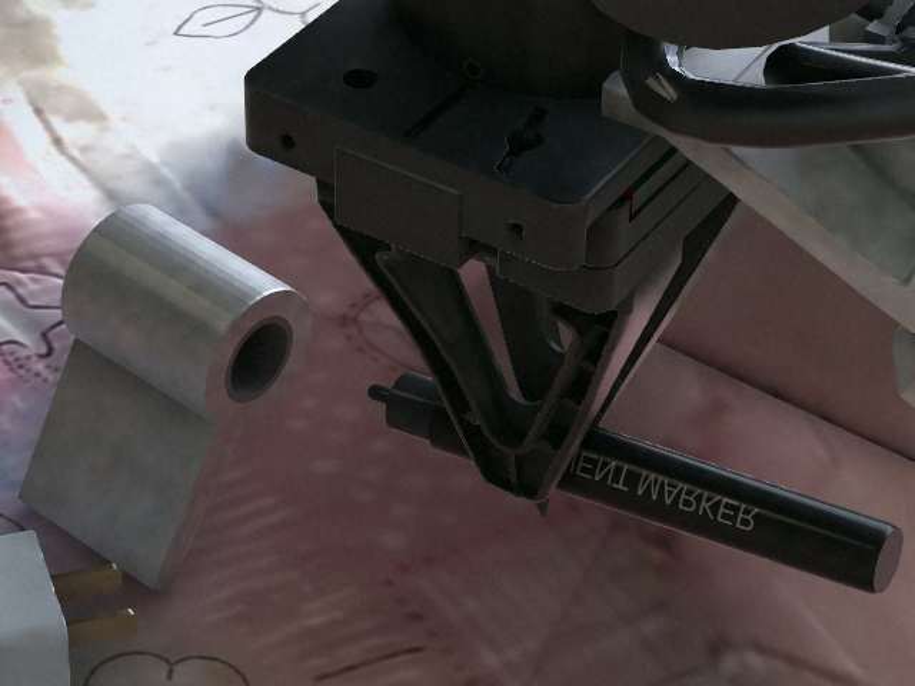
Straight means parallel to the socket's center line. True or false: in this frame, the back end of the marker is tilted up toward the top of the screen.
True
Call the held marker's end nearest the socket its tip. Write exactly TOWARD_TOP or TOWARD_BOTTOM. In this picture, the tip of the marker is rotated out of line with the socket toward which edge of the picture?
TOWARD_BOTTOM
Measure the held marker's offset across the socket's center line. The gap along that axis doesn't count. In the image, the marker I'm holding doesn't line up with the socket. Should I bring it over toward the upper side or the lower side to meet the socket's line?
lower
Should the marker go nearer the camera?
Yes
